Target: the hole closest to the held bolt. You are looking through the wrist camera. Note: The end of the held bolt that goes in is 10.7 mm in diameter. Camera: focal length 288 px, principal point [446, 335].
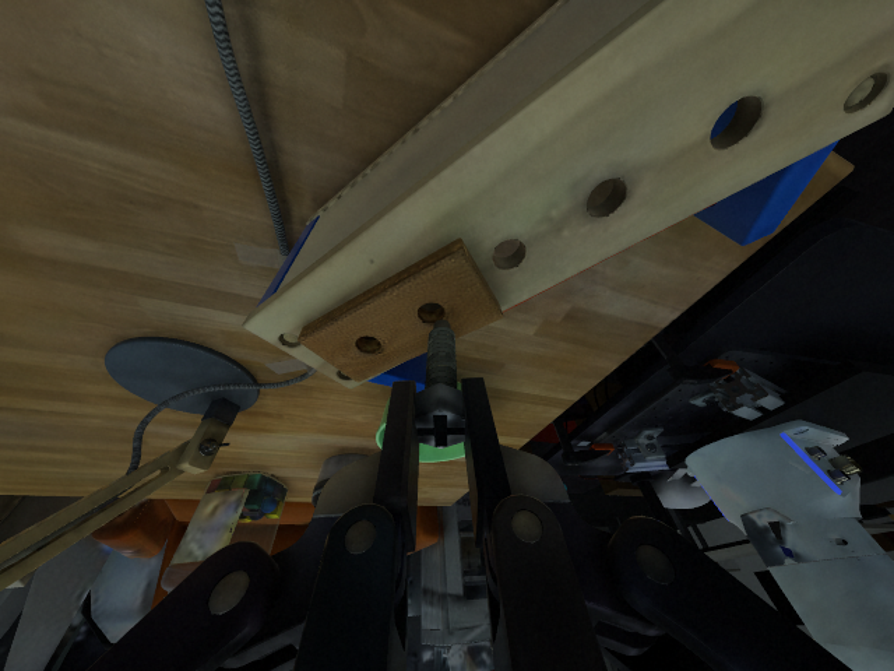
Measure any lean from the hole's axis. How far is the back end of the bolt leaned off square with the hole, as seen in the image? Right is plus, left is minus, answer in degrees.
-3°
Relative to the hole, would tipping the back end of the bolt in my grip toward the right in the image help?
Yes
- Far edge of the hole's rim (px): [432, 323]
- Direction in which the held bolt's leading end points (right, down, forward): [-0.01, -0.63, 0.78]
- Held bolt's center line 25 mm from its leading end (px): [441, 367]
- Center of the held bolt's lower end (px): [441, 325]
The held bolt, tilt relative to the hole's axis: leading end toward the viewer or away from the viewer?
Away
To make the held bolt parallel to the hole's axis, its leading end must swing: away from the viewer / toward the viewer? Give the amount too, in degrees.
7° toward
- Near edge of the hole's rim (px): [430, 303]
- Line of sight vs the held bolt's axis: 37°
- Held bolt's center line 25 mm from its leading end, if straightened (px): [445, 372]
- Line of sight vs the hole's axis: 41°
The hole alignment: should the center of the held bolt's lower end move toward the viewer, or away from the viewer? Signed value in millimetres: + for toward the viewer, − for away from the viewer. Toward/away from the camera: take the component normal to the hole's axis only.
0
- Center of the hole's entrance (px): [431, 313]
